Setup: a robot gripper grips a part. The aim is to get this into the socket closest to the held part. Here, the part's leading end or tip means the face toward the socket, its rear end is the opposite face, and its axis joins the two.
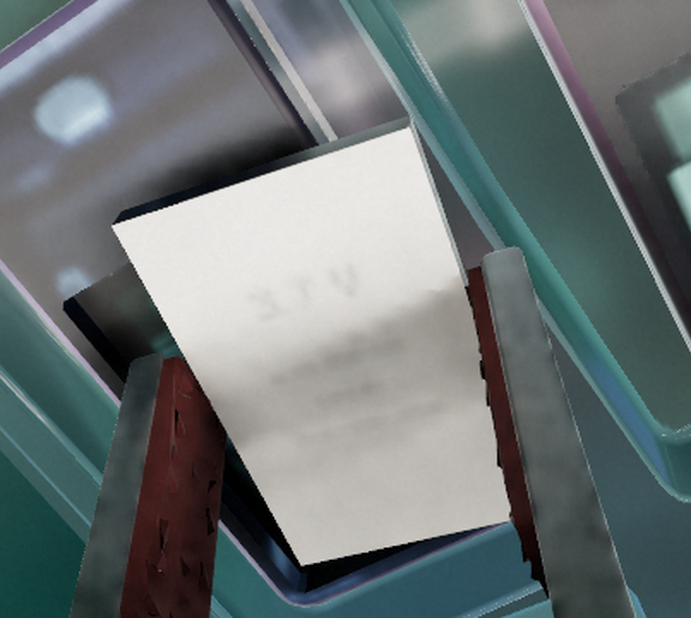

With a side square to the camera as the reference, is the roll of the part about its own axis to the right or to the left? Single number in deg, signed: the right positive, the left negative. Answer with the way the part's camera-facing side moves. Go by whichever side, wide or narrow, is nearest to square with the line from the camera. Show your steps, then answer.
Across its leading end, its midline runs from (222, 398) to (484, 327)
Square to the camera, that would run from (210, 348) to (487, 379)
So it's rolled about 26° to the left
=> -26
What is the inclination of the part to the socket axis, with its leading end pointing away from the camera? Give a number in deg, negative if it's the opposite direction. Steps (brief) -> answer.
If it were straight, the part would be seen about 30° from end-on
It's seen about 35° from end-on
Its rear end leans 35 - 30 = 5° further from the camera, so its leading end points nearer to the camera
=> -5
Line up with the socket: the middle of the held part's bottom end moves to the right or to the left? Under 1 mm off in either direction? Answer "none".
left
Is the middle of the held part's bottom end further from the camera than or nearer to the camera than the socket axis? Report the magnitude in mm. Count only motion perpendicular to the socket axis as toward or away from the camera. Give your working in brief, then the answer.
Leading end at (348, 364), socket at (296, 407)
Gap along the axis ≈ 6.4 mm
Pushed straight in, it lands at (350, 343)
Its miss has a component of 71.0 px nearer to the camera
Scale that way ≈ 5.41 px/mm
Offset = 71.0 / 5.41 = 13.1 mm
=> 13.1 mm nearer
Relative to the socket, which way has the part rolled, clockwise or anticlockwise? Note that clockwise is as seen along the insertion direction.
clockwise
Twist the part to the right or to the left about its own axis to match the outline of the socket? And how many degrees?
12° left
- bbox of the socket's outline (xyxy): [55, 162, 516, 597]
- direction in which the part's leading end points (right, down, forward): [0.06, -0.52, 0.85]
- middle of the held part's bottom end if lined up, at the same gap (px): (292, 430)
